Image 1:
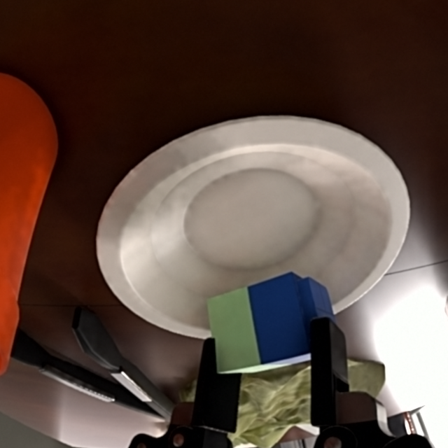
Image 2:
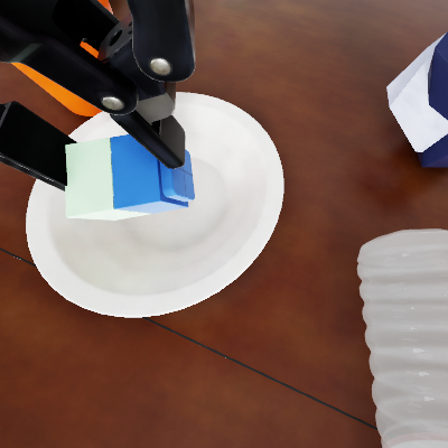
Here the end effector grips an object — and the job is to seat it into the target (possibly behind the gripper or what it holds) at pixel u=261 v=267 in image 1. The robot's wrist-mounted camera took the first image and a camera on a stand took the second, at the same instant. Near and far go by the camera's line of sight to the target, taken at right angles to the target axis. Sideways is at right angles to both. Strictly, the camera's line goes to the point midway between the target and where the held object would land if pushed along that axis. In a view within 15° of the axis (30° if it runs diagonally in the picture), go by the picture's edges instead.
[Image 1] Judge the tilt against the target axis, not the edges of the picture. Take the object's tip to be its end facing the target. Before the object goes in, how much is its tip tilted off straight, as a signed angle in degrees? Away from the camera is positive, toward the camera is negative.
-17°
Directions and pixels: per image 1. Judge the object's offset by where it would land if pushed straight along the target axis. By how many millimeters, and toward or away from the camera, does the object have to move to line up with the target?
7 mm toward the camera.
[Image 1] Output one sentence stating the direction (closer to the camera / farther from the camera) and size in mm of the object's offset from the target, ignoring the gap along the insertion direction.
The object is 7 mm farther from the camera.
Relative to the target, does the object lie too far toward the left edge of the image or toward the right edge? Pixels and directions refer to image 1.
It lies too far toward the left edge.
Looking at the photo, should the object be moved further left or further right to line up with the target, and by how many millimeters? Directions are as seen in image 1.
Further right, 1 mm
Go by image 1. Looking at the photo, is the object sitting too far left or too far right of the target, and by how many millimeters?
Too far left, 1 mm
